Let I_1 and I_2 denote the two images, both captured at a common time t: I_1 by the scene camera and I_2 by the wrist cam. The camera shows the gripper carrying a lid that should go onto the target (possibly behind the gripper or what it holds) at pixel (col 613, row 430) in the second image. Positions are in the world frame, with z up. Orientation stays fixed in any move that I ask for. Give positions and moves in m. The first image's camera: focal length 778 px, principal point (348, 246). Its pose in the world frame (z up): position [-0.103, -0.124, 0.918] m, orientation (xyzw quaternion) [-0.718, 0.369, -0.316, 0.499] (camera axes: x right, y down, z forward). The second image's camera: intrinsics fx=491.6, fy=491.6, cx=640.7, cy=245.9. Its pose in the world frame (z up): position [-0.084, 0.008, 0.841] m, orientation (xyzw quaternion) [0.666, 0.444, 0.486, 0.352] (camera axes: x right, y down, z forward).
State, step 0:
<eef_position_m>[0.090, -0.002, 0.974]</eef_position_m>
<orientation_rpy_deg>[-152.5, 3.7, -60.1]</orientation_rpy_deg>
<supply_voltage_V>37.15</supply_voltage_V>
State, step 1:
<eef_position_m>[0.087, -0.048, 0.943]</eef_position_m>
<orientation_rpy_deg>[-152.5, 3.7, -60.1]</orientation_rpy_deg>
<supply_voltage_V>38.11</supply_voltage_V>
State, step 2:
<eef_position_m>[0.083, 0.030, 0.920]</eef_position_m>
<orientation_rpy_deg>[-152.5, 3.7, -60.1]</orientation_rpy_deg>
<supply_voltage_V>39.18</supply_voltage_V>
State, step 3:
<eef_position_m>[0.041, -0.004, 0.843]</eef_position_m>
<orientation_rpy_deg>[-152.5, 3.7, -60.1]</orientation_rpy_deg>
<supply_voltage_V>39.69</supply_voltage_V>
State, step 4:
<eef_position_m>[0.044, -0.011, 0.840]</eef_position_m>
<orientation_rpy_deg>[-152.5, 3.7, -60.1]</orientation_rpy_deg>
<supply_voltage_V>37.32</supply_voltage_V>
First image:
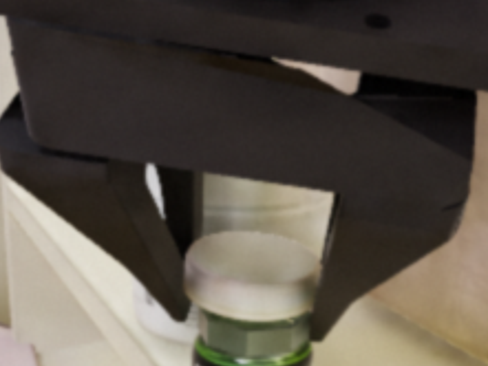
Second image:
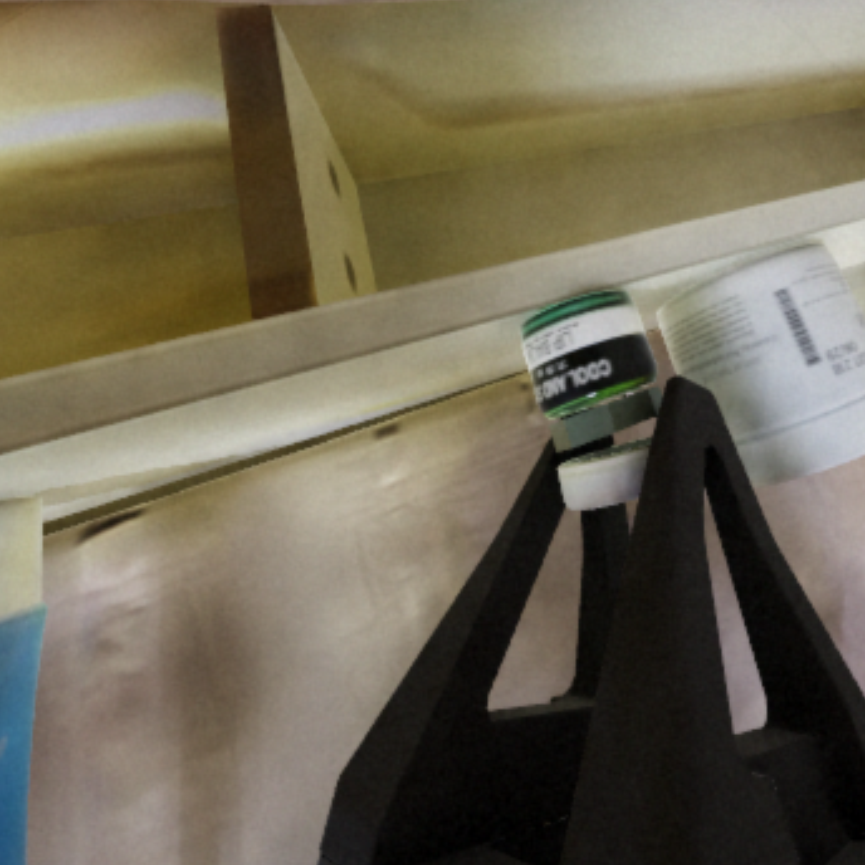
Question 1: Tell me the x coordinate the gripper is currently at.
0.044 m
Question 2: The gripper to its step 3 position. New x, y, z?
[0.041, -0.004, 0.843]
